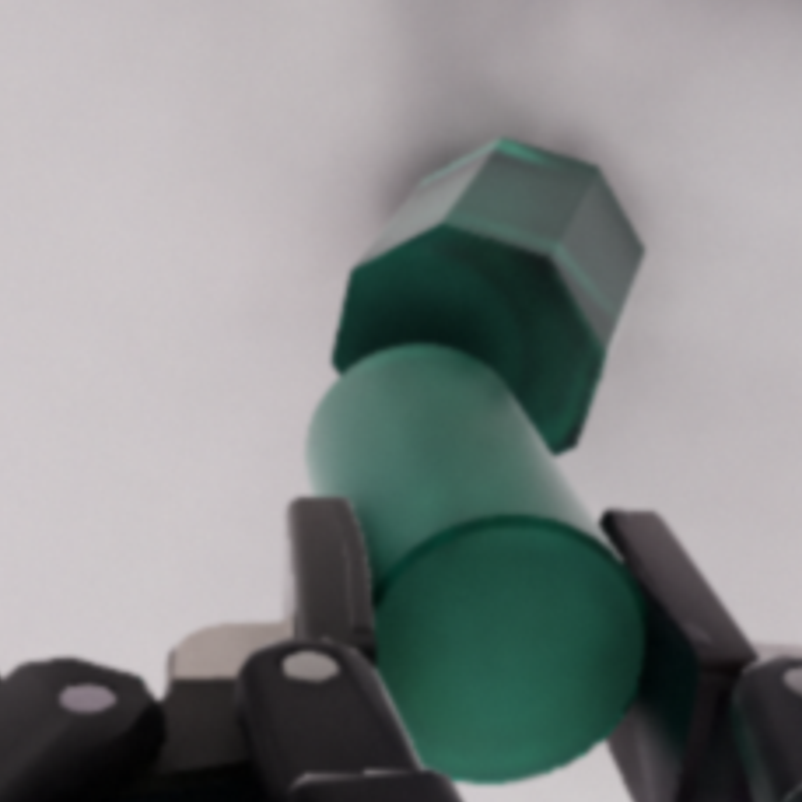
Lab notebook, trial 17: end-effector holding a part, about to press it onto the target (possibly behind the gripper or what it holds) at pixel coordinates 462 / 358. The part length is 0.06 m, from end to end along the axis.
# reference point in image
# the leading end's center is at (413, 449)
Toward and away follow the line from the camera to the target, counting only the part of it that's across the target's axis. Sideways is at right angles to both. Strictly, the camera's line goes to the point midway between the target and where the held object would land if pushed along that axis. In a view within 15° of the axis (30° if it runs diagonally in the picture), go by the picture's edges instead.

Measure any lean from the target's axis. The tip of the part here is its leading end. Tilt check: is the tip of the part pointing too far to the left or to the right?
left
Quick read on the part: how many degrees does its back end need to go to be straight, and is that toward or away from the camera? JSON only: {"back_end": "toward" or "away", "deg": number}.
{"back_end": "away", "deg": 21}
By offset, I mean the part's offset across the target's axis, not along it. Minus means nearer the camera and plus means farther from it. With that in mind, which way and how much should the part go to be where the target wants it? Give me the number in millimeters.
-6 mm
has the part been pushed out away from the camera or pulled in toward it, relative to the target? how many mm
pushed out away from the camera, 6 mm
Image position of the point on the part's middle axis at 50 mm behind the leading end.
(480, 595)
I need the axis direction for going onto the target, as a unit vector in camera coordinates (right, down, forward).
[0.37, -0.49, 0.79]
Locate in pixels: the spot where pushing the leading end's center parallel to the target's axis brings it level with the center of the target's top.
(447, 390)
